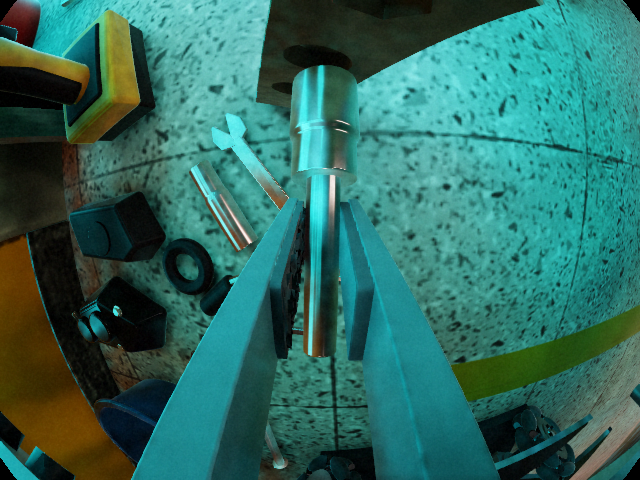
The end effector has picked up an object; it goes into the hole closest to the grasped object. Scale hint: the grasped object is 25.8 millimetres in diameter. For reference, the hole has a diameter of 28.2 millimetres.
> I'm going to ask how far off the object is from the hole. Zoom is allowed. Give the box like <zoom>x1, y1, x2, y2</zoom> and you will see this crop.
<zoom>120, 0, 510, 390</zoom>
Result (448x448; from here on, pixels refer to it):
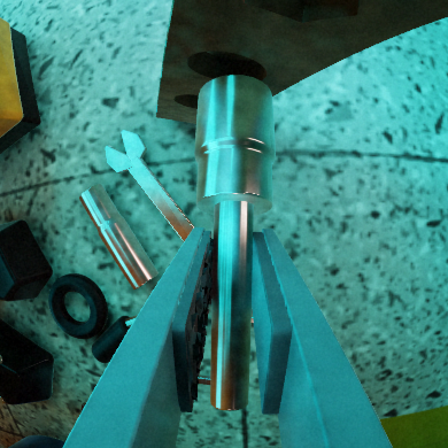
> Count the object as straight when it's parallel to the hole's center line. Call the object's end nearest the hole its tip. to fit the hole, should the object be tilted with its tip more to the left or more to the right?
right
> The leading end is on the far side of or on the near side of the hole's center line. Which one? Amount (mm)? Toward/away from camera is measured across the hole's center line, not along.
far side, 2.5 mm
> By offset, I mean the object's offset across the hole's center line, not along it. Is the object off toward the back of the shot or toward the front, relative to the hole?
Toward the back
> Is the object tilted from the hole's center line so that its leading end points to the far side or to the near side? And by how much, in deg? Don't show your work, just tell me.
far side, 22°
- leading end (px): (235, 97)
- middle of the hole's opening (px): (226, 68)
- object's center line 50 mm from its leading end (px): (234, 232)
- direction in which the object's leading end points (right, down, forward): [0.01, -1.00, 0.09]
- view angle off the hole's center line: 68°
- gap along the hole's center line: 9.8 mm
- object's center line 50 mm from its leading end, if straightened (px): (211, 232)
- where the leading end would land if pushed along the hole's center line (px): (240, 73)
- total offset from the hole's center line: 5.6 mm
